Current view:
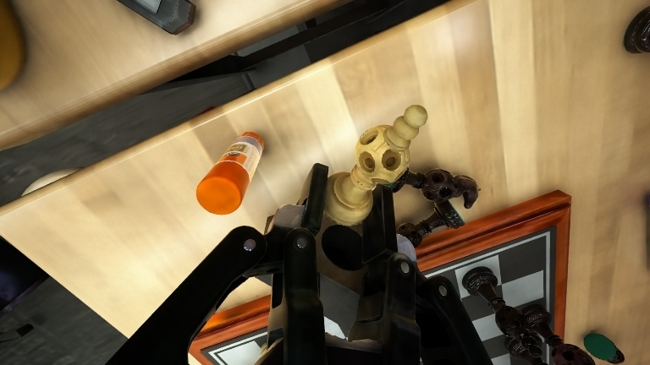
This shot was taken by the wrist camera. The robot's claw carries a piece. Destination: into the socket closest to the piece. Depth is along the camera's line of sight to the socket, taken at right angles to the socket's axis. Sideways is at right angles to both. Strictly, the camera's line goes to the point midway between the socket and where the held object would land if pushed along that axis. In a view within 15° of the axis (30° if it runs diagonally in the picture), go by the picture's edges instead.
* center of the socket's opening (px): (345, 246)
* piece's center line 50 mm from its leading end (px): (391, 141)
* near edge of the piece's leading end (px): (328, 219)
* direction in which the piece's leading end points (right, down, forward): [-0.30, 0.50, 0.81]
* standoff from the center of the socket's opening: 27.8 mm
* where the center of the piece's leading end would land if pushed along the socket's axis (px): (324, 231)
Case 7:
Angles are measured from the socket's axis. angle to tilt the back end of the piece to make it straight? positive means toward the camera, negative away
-16.6°
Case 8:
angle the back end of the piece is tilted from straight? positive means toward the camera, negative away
+16.6°
